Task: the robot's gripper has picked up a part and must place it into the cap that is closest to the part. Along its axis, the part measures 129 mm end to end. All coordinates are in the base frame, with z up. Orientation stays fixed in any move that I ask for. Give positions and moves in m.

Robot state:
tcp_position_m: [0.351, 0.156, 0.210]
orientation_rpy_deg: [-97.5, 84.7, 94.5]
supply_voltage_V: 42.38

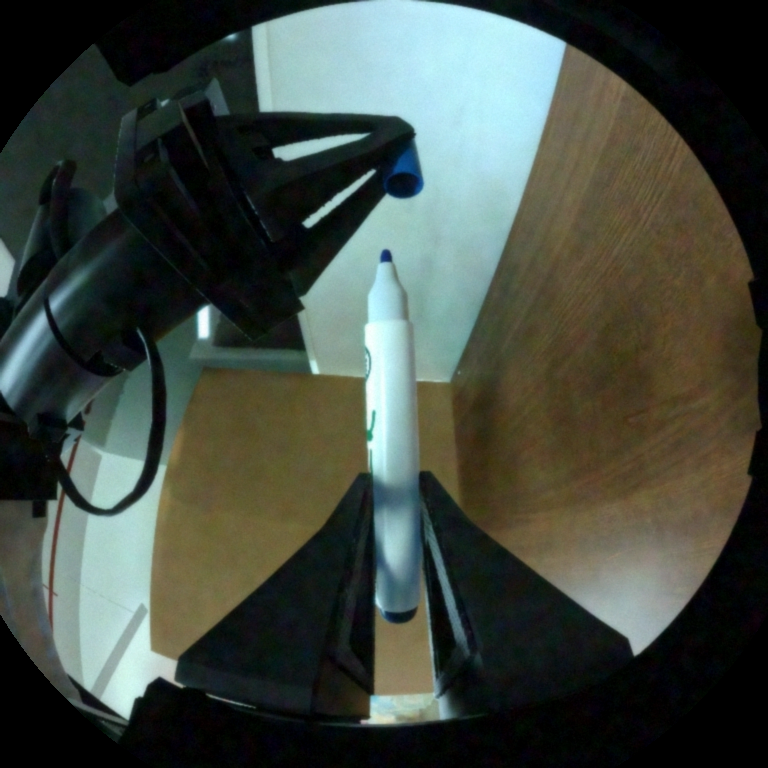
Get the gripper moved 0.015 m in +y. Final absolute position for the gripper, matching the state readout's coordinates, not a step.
[0.351, 0.171, 0.210]
